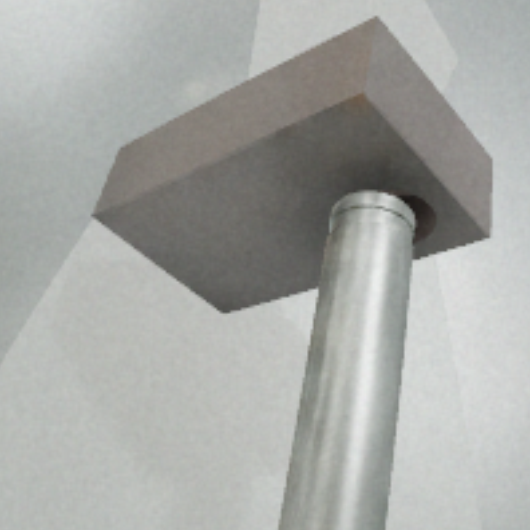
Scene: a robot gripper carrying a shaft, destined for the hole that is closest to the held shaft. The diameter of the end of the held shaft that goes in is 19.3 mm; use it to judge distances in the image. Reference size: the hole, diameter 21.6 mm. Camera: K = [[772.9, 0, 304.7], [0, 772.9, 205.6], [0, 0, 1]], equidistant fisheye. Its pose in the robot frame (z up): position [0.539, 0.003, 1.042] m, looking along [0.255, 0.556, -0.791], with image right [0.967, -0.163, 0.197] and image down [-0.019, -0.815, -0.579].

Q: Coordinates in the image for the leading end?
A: (373, 215)
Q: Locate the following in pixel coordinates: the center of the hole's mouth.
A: (392, 218)
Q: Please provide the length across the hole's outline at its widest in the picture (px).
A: 89 px
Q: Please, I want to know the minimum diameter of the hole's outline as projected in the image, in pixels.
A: 54 px
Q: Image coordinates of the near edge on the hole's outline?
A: (396, 190)
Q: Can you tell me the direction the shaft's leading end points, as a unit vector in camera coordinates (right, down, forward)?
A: [0.15, -0.78, 0.61]
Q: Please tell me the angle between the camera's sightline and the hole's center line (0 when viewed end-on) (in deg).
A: 52°
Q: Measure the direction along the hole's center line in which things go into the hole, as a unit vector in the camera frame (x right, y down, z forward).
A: [0.17, -0.78, 0.61]
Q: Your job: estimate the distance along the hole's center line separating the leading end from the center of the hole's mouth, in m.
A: 0.0074 m
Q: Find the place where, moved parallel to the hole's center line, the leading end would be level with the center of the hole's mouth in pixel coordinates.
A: (377, 190)
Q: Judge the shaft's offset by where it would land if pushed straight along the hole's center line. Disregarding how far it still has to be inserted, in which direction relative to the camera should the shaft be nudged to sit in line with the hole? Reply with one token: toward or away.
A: away
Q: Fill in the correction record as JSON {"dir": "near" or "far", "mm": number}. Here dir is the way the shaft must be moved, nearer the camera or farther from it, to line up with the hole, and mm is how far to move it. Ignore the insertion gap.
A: {"dir": "far", "mm": 9.7}
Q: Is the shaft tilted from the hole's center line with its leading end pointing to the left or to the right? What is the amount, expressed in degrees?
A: Left, 1°
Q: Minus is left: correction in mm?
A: 4.5 mm
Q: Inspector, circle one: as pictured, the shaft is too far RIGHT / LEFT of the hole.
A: Left
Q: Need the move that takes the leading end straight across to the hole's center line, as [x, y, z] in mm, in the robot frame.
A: [6.0, -2.1, -8.6]
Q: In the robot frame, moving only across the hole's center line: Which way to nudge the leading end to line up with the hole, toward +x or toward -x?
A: +x
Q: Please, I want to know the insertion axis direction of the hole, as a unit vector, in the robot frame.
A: [0.33, 0.94, 0.00]
